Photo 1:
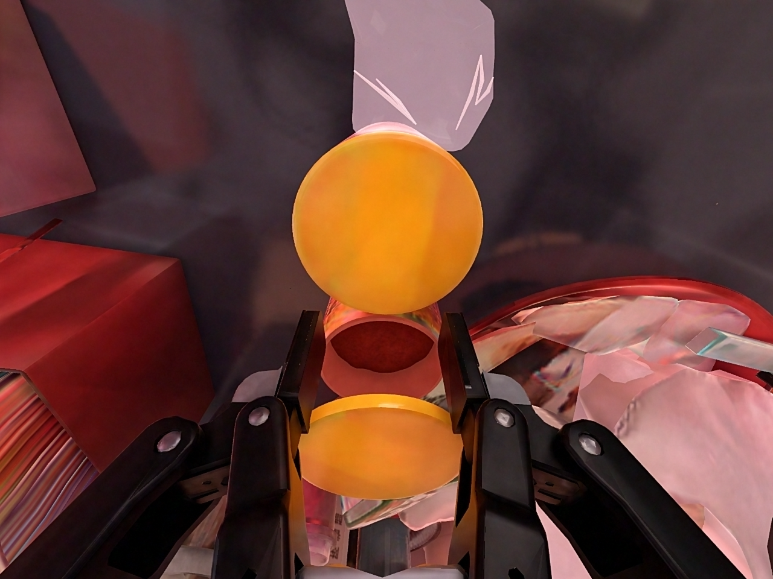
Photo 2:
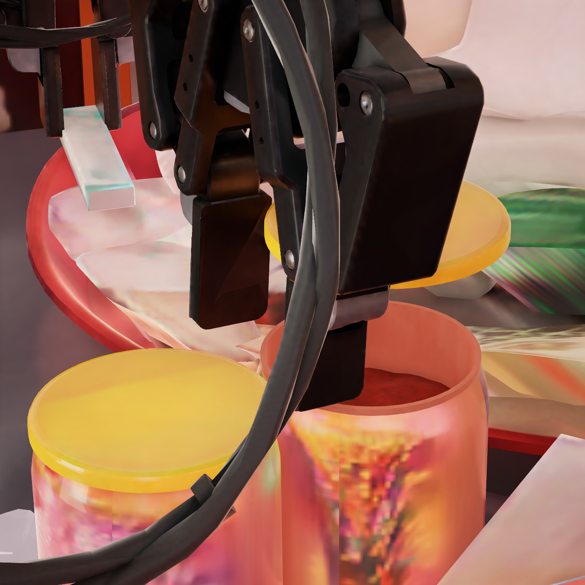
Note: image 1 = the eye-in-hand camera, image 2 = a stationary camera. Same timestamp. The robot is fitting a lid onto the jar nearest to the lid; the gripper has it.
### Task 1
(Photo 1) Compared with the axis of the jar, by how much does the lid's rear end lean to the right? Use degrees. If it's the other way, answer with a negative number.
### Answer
1
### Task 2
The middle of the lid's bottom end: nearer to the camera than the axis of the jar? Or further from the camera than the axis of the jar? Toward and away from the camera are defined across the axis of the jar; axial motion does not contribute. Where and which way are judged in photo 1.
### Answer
further
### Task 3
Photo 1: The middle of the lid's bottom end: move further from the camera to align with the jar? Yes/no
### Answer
no
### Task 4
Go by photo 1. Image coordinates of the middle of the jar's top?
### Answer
[381, 368]
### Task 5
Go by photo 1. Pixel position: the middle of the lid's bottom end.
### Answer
[379, 449]
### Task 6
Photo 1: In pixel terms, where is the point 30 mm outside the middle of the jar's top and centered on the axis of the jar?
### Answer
[380, 427]
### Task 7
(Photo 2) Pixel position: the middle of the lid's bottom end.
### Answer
[387, 232]
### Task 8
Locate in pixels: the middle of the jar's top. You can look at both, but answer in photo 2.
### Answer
[370, 351]
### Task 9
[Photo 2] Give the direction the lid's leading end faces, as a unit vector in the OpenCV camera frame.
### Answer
[0.02, 0.89, 0.46]
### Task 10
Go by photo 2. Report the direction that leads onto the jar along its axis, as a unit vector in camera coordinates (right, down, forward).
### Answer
[0.01, 0.88, 0.47]
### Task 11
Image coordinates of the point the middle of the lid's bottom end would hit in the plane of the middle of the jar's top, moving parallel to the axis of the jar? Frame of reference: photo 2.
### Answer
[386, 347]
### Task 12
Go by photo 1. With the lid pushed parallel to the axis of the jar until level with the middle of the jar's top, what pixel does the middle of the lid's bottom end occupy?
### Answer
[381, 374]
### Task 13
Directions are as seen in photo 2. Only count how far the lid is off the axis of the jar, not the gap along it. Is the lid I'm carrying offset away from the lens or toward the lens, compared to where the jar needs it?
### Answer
It's offset away from the lens.
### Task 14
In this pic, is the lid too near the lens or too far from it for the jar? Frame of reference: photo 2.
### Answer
Too far
